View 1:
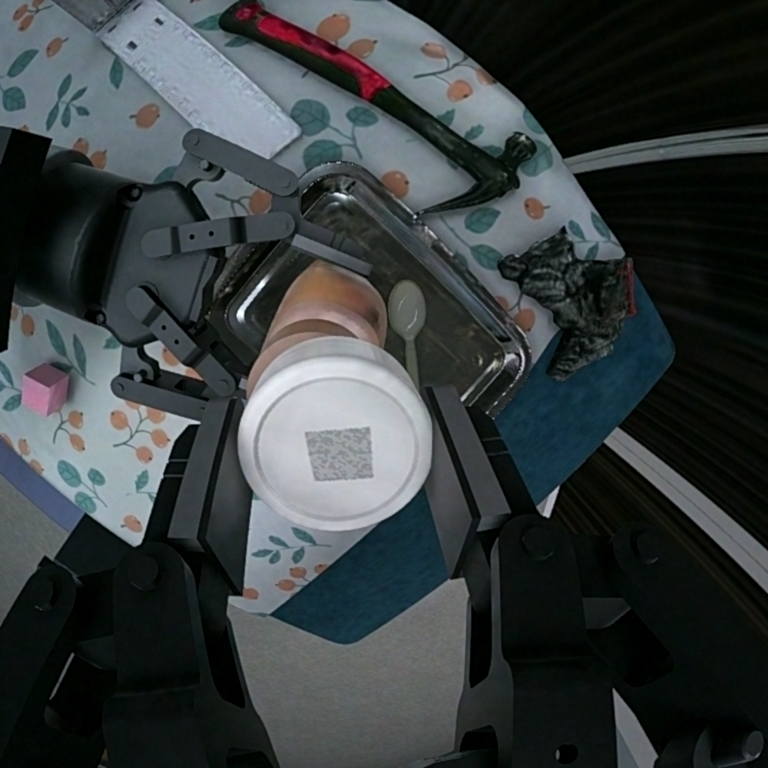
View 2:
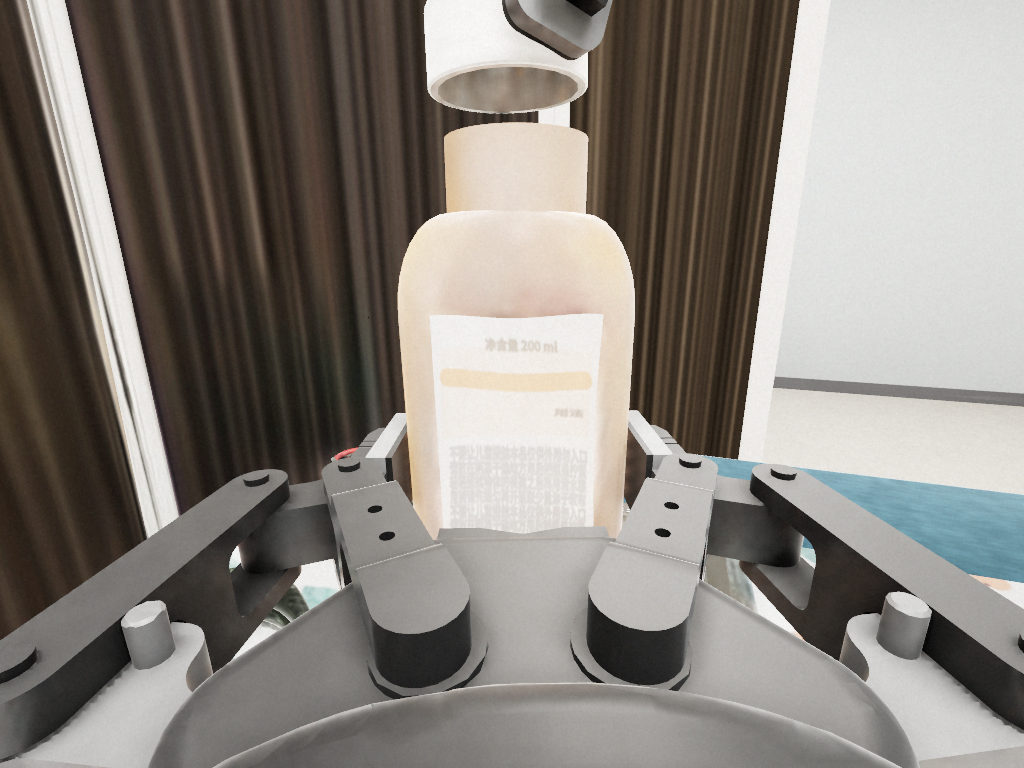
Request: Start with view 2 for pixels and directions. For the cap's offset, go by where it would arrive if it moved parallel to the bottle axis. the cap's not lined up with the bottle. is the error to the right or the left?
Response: to the left
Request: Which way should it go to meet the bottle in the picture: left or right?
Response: Right
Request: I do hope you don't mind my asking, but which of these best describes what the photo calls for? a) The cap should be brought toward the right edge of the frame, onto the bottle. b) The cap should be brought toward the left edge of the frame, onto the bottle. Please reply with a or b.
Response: a
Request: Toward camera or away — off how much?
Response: 5 mm away from the camera.
